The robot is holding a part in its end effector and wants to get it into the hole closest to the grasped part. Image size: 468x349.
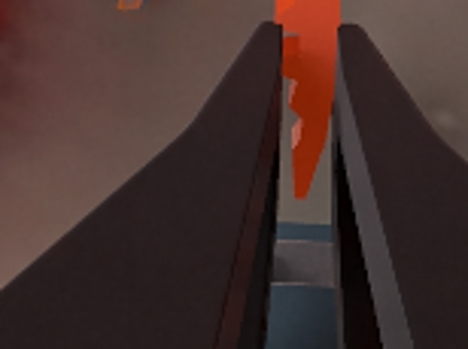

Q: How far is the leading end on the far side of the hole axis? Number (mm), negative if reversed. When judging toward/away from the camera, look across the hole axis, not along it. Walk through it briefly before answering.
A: Leading end at x=300, y=187, hole at x=298, y=262
Gap along the axis ≈ 18.6 mm
Pushed straight in, it lands at x=295, y=272
Its miss has a component of 10.4 px to the near side
Scale that way ≈ 5.25 px/mm
Offset = 10.4 / 5.25 = 2.0 mm
Answer: -2.0
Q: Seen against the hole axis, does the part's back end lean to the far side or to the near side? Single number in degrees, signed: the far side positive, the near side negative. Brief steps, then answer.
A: If it were straight, the part would be seen about 44° from end-on
It's seen about 53° from end-on
Its back end leans 53 - 44 = 9° to the far side, so its leading end points to the near side
Answer: 9
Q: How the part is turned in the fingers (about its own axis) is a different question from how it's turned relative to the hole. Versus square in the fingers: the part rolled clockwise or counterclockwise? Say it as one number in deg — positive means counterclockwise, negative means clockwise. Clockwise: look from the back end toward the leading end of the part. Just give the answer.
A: 1
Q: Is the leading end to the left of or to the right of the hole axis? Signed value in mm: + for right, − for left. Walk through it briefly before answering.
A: Leading end at x=300, y=187, hole at x=298, y=262
Gap along the axis ≈ 18.6 mm
Pushed straight in, it lands at x=295, y=272
Its miss has a component of 1.9 px left
Scale that way ≈ 6.44 px/mm
Offset = 1.9 / 6.44 = 0.3 mm
Answer: -0.3
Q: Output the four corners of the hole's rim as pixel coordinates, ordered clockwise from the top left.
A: x=265, y=240, x=332, y=244, x=332, y=285, x=261, y=281
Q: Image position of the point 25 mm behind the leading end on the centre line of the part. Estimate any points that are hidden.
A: x=310, y=31
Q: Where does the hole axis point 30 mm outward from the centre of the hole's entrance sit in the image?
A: x=306, y=117
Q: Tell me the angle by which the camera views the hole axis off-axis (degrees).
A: 39°
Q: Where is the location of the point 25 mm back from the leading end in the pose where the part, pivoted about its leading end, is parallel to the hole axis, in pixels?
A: x=308, y=48
